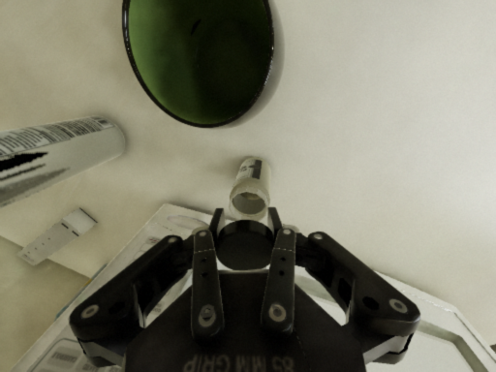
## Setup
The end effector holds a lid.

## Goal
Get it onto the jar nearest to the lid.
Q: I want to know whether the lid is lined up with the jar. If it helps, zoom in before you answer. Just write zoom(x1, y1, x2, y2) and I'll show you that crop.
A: zoom(180, 170, 310, 300)
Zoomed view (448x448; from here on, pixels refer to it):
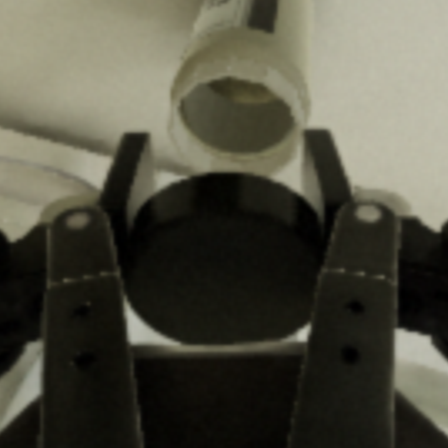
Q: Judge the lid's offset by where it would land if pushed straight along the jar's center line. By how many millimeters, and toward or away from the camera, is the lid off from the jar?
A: 2.1 mm away from the camera.
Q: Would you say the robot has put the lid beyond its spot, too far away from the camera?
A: Yes
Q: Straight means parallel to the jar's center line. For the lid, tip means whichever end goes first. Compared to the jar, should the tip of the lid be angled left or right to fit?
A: Right.
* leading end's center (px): (227, 245)
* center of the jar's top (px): (234, 131)
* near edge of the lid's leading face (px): (241, 171)
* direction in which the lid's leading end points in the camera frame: [0.00, -0.51, 0.86]
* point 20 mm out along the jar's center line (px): (224, 177)
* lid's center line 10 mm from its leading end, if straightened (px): (220, 279)
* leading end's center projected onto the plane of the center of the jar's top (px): (245, 139)
